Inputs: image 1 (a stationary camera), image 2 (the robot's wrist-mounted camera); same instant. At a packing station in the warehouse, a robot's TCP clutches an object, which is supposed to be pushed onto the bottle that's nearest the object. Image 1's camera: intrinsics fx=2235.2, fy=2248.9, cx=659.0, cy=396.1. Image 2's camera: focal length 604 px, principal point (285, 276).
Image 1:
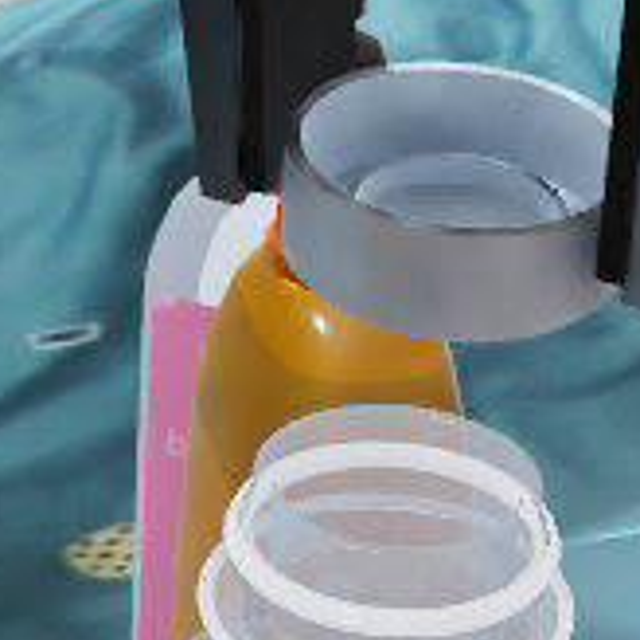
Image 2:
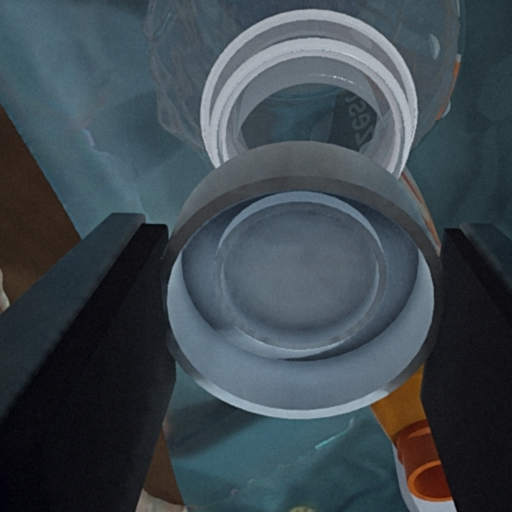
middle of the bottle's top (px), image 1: (399, 476)
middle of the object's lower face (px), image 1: (453, 251)
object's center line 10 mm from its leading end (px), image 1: (462, 162)
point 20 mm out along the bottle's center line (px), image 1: (416, 304)
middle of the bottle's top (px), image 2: (311, 160)
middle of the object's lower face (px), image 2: (299, 261)
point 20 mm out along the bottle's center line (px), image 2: (317, 223)
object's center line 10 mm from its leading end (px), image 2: (299, 302)
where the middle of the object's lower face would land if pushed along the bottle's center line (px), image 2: (296, 174)
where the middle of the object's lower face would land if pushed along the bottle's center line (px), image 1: (431, 469)

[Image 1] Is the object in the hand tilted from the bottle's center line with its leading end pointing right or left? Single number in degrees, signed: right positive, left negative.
0

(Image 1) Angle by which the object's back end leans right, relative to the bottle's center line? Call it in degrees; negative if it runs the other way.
0

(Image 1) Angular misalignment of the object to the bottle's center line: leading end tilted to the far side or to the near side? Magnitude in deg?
6° to the far side

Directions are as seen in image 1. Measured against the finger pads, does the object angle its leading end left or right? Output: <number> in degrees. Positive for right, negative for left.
0

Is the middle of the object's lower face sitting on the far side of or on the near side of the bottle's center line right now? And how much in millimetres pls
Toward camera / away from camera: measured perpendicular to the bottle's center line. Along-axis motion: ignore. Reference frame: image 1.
2.0 mm to the far side

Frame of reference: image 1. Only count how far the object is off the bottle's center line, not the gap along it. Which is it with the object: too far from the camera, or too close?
Too far from the camera, 2.0 mm.
